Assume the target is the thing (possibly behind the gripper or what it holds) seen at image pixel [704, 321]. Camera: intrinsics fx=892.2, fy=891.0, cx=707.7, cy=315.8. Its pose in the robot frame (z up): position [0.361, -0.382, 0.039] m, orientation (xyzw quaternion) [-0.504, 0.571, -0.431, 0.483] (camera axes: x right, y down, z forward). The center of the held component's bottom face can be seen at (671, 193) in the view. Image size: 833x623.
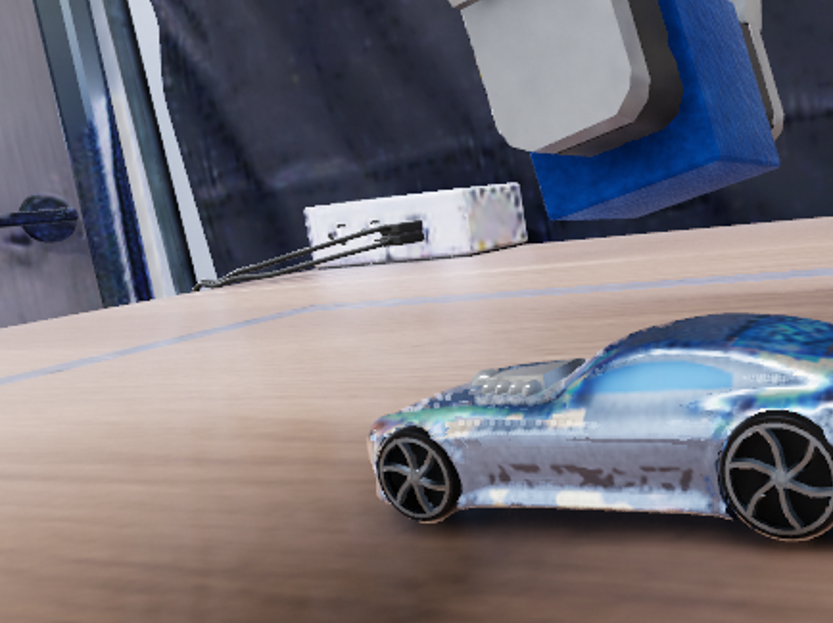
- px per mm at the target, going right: 8.3
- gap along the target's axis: 15 mm
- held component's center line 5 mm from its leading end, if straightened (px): (667, 156)
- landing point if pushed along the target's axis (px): (685, 304)
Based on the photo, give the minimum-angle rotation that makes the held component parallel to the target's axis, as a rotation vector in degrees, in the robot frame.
[10, -9, 0]
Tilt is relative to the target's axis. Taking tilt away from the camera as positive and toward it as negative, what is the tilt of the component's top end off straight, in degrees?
+9.0°
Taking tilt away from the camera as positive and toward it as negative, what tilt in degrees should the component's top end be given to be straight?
-9.0°
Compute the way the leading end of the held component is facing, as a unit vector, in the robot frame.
[-0.15, -0.17, -0.97]
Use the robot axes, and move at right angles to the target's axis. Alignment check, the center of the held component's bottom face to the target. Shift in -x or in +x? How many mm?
-x, 16 mm
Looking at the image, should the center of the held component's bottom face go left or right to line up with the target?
right
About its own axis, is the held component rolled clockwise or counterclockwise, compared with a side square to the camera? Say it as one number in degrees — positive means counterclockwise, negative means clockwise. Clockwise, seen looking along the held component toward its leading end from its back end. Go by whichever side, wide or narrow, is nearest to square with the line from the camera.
-23.0
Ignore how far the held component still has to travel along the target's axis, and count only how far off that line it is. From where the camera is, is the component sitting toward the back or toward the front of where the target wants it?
back
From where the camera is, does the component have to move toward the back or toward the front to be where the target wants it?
front
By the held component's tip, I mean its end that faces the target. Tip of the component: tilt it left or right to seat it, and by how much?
Left by 9.4°
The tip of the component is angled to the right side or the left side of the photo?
It is angled to the right side.
